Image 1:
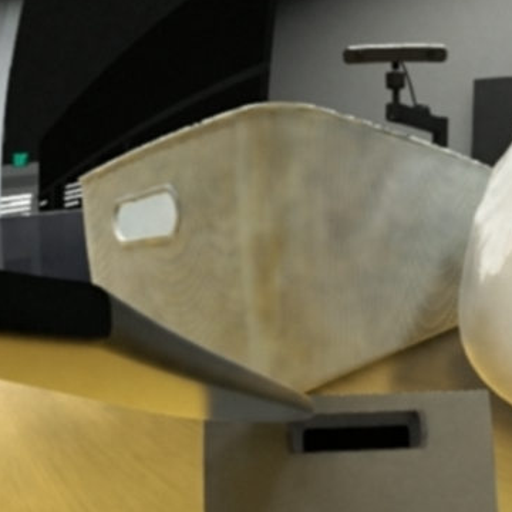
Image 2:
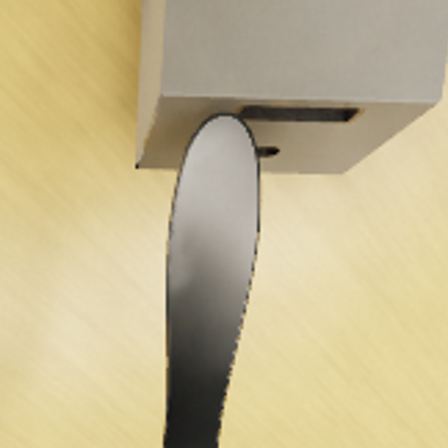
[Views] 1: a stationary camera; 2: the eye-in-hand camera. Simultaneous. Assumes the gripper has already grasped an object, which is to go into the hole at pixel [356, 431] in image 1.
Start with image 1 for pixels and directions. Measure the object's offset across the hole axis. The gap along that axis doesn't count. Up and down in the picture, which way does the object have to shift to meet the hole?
Down
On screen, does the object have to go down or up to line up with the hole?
Down
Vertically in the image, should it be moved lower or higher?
Lower
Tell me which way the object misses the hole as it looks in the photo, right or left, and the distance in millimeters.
Left, 16.0 millimeters
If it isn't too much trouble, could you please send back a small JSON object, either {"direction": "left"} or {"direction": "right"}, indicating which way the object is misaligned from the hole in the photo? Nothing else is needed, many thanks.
{"direction": "left"}
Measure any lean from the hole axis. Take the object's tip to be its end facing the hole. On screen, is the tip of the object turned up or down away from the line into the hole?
up
